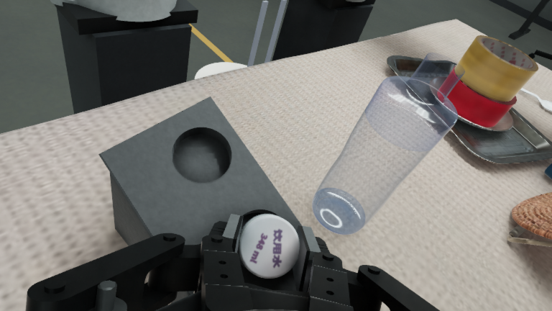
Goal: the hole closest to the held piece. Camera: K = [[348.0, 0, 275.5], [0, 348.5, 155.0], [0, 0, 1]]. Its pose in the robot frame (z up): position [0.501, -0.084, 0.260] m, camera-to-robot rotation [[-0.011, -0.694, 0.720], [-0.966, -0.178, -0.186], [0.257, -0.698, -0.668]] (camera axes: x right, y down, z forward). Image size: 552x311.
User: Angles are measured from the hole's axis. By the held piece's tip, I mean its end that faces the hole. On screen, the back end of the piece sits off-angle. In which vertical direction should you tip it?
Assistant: Up
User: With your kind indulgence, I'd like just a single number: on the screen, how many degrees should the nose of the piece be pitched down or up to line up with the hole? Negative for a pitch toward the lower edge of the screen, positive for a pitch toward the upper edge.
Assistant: -8.8°
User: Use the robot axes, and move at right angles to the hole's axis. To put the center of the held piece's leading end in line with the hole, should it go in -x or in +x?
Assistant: +x
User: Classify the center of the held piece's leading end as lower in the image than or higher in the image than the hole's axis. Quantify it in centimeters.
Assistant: 0.20 cm lower
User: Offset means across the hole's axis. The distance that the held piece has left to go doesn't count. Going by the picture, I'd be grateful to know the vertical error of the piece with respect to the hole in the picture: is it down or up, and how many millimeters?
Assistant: Down, 2.0 mm
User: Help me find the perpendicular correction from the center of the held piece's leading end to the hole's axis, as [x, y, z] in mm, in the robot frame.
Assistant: [1.6, 2.0, 0.8]
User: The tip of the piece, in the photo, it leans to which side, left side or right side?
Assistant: right
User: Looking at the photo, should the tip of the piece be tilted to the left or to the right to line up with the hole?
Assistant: To the left.
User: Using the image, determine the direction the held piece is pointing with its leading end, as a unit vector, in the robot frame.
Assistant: [0.58, -0.14, -0.80]
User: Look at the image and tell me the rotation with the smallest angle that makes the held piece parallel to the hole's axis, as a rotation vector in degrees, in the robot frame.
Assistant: [7, 10, 4]
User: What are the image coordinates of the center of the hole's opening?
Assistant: [261, 240]
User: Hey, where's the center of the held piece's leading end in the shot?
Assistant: [267, 242]
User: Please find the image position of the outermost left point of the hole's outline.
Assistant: [230, 239]
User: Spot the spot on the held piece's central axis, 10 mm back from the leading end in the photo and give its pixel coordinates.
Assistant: [268, 244]
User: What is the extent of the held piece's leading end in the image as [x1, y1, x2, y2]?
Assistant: [238, 213, 295, 272]
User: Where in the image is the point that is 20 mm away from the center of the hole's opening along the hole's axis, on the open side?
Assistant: [269, 236]
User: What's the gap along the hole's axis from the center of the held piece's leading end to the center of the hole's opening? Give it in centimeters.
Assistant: Unclear from nearly end-on: probably 0.30 to 2.40 cm. A look from the side would help.
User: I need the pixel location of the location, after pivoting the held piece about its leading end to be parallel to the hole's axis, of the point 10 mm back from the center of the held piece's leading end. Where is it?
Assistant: [271, 241]
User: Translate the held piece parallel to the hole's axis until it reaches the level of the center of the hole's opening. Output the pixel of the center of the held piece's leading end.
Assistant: [264, 243]
